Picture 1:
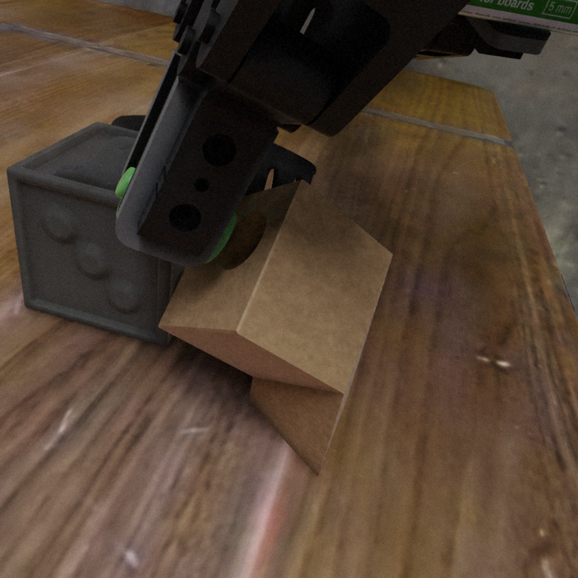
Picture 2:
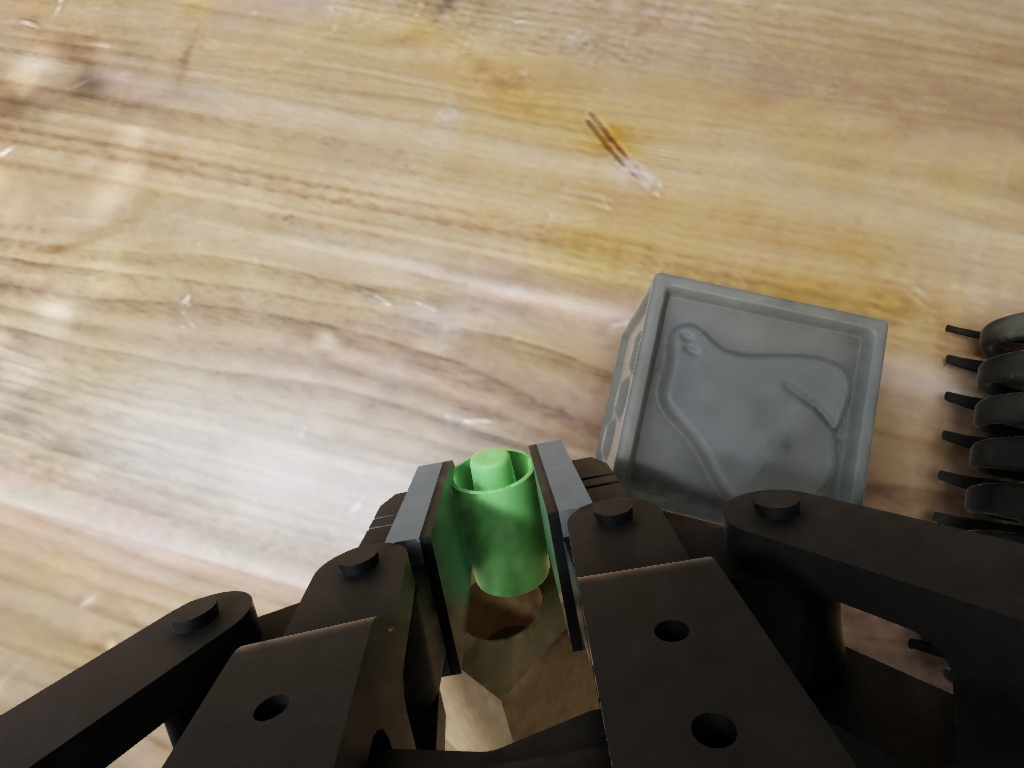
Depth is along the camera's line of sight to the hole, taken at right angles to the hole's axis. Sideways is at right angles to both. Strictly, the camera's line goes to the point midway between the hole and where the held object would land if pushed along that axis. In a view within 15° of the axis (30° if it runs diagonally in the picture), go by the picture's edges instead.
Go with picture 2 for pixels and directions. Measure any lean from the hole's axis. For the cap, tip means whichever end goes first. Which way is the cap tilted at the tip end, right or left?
Left

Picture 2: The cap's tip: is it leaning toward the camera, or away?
toward

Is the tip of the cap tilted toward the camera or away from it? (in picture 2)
toward

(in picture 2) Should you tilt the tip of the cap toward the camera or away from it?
away

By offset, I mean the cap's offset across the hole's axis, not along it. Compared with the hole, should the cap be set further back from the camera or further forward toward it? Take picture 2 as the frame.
Further forward

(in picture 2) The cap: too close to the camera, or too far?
Too far

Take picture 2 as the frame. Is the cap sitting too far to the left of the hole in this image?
No

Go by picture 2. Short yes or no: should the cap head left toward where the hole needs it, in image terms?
Yes

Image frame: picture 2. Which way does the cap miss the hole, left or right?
right
